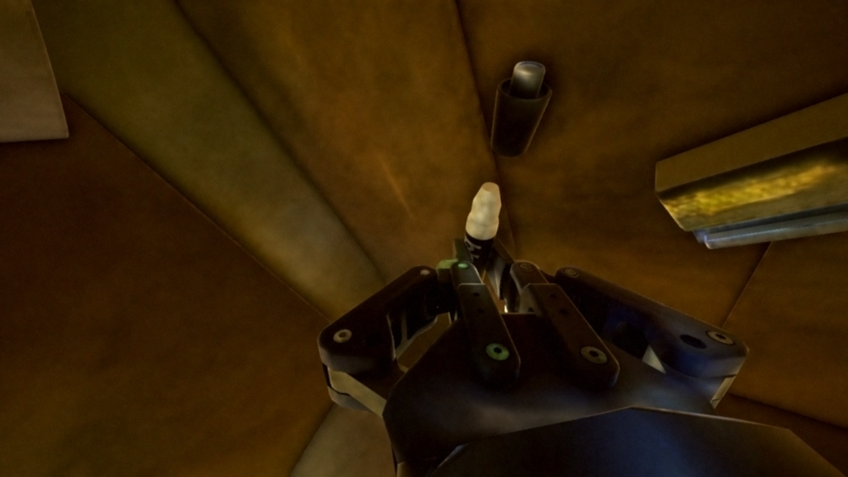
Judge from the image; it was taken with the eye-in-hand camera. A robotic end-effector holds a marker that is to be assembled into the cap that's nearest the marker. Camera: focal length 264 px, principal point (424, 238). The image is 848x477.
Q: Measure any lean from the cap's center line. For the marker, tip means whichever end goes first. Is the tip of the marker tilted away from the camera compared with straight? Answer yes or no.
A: yes
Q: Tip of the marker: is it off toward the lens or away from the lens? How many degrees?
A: Away from the lens, 6°
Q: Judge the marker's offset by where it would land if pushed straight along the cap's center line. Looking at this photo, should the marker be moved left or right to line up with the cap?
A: It should be moved right.
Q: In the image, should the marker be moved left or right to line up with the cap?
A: Right
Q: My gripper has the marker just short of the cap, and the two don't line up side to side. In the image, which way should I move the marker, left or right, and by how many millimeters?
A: Right, 3.1 mm
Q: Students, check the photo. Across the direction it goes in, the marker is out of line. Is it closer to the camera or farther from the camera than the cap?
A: Closer
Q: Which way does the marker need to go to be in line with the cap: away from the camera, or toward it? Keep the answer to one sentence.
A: It needs to go away from the camera.
